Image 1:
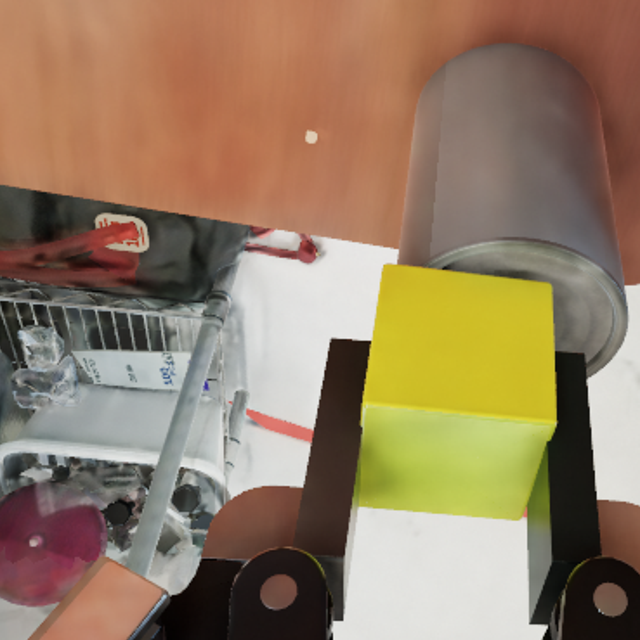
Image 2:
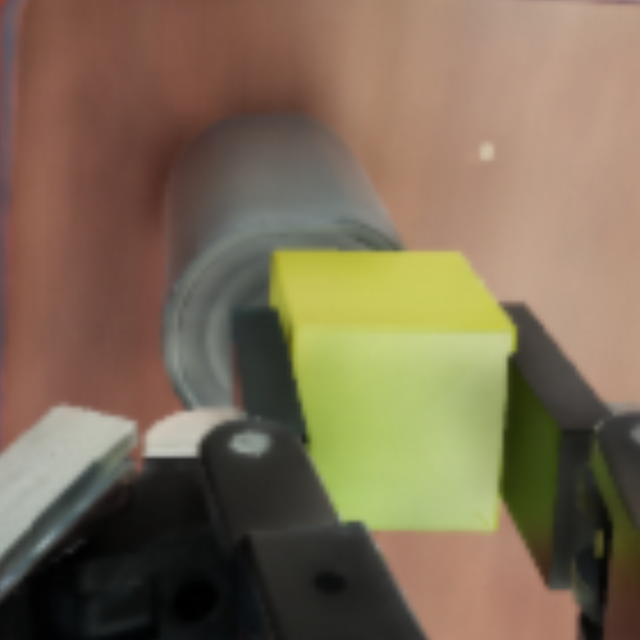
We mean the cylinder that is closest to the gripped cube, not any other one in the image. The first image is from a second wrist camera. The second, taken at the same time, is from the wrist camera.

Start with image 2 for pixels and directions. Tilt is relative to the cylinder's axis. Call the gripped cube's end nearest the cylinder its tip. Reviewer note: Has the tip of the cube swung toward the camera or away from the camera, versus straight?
The tip has swung 2° away from the camera.
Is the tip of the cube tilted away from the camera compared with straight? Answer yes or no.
yes
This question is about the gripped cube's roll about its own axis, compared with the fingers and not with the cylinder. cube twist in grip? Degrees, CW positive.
+2°
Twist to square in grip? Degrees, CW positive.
-2°
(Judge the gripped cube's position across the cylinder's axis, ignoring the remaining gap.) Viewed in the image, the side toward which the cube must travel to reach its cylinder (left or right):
Left
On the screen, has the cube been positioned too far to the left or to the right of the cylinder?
It has been positioned too far to the right.
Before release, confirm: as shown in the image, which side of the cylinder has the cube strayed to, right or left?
Right
